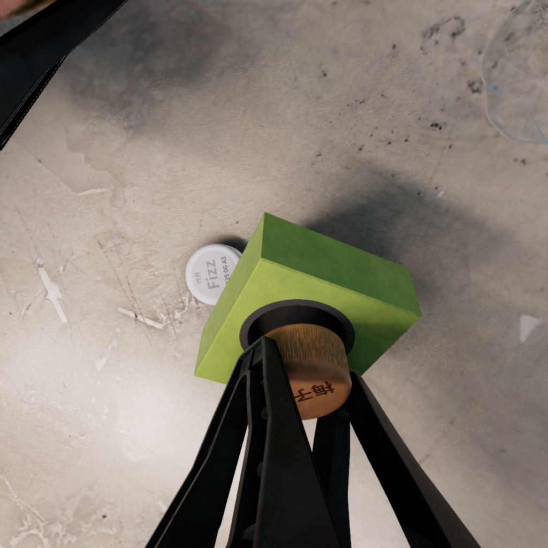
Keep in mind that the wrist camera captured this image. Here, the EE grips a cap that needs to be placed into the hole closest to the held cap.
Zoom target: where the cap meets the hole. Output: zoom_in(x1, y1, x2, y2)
zoom_in(210, 250, 390, 430)
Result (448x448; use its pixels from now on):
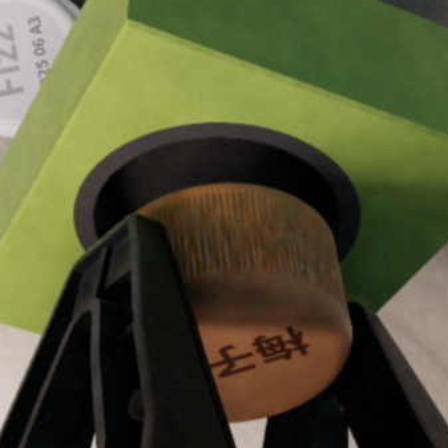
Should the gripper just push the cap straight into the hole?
Not yet. Swing the cap's back end 5° to the left, pivoting on its leading end. Then slide it straight in.
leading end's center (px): [219, 261]
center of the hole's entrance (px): [216, 223]
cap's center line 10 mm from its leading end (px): [226, 325]
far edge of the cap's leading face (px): [220, 331]
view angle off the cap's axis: 51°
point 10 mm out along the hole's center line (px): [217, 284]
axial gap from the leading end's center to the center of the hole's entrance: 6 mm
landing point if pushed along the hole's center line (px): [219, 225]
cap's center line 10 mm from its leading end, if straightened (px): [220, 327]
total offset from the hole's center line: 1 mm
